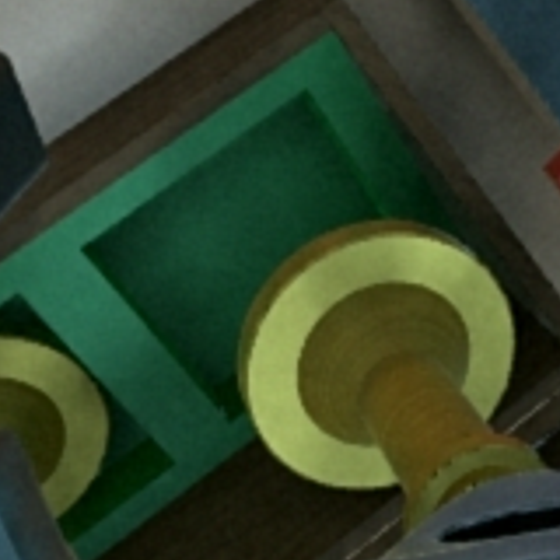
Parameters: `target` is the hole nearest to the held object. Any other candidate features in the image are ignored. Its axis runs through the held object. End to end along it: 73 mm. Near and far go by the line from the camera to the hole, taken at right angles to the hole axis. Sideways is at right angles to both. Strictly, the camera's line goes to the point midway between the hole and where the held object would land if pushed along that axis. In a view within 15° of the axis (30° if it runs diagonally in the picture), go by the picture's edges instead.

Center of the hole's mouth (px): (266, 261)
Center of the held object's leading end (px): (373, 347)
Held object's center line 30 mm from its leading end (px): (440, 448)
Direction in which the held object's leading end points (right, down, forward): [-0.36, -0.30, 0.88]
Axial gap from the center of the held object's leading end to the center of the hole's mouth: 33 mm
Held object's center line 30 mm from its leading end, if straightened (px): (460, 456)
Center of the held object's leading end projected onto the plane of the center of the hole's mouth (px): (301, 256)

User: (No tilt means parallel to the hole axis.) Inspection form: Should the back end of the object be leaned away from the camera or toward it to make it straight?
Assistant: The back end should be leaned 5.5° away from the camera.

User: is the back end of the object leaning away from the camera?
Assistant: no

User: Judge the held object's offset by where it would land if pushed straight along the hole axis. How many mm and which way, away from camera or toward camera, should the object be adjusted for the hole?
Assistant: 3 mm toward the camera.

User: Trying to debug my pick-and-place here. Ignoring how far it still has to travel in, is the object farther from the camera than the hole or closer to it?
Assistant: Farther

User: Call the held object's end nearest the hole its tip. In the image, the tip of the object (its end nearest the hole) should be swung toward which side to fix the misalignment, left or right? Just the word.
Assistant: left

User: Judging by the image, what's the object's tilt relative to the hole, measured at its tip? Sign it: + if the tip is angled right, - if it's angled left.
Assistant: 2.7°

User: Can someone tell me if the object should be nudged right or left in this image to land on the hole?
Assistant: It should be nudged left.
